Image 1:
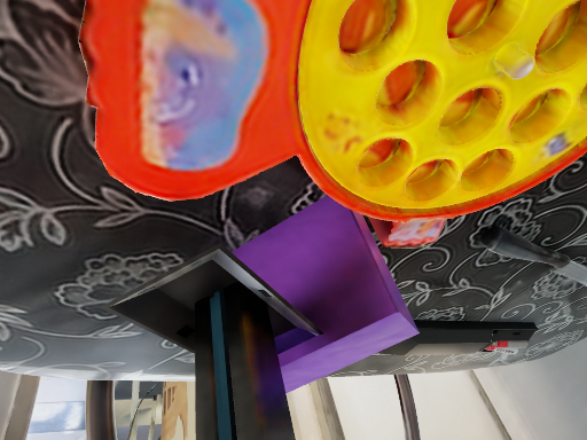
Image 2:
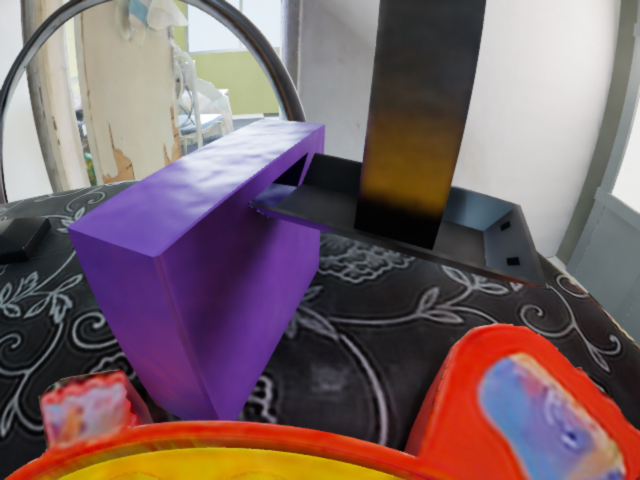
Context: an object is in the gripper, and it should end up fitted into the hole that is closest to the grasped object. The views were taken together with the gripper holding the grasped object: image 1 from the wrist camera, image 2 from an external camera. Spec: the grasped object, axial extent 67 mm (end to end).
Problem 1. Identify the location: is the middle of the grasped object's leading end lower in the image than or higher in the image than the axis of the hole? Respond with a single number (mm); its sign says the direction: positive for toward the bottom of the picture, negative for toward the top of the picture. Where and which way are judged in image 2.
-0.3

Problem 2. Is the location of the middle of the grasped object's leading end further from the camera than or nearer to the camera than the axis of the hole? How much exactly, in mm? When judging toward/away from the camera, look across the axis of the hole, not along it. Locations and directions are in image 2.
Nearer, 1.6 mm

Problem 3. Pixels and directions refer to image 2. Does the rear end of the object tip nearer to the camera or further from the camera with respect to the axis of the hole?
Nearer

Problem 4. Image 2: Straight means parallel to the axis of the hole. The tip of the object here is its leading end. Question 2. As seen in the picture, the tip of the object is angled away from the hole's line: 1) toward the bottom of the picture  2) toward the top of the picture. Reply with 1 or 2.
2

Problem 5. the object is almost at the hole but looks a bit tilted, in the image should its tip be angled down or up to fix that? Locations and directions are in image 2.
its tip should be angled down.
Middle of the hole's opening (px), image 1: (275, 344)
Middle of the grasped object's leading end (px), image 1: (276, 344)
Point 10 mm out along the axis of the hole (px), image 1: (261, 337)
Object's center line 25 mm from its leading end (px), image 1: (241, 320)
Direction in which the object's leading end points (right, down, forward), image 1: [0.46, 0.56, 0.69]
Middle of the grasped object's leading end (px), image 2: (287, 186)
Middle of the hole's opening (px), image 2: (283, 187)
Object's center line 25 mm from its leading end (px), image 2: (374, 208)
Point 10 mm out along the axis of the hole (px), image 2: (317, 192)
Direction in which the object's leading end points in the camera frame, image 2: [-0.93, -0.27, 0.27]
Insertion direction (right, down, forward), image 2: [-0.95, -0.20, 0.23]
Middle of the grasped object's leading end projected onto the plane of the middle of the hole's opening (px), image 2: (282, 185)
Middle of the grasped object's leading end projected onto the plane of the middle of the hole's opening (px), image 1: (278, 345)
